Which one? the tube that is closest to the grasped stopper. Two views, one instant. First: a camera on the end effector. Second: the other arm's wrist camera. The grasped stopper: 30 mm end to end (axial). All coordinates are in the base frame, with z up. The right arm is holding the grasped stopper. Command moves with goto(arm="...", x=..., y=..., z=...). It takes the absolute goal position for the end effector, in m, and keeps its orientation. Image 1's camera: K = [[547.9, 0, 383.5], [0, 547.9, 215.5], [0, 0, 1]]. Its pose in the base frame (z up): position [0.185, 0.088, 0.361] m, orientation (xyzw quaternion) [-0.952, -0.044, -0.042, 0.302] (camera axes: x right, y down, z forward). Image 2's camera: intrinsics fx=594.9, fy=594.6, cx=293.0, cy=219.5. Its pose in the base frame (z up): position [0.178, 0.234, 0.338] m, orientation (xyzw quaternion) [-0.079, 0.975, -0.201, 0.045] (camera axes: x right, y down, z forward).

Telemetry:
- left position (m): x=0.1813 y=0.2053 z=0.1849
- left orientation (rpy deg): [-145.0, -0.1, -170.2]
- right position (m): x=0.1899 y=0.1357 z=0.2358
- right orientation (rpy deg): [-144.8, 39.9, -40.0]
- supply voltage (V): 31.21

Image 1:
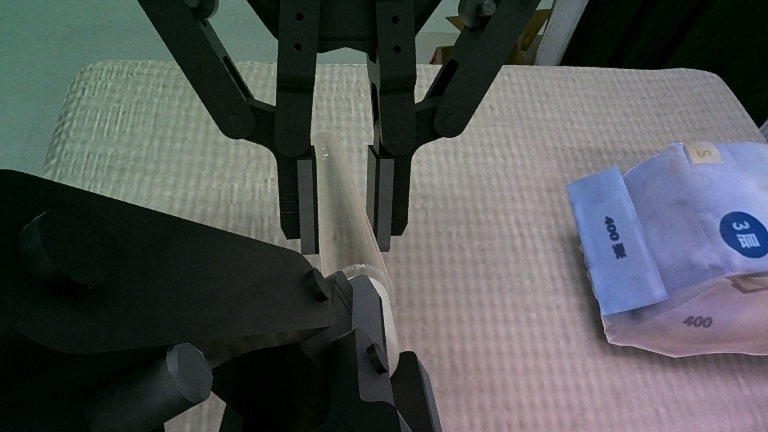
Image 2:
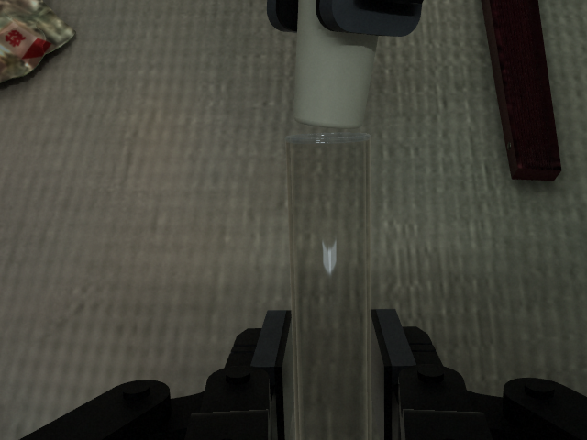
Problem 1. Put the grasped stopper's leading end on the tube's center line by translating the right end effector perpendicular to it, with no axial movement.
goto(arm="right", x=0.1900, y=0.1357, z=0.2357)

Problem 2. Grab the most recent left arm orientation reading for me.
[-145.0, -0.1, -170.2]
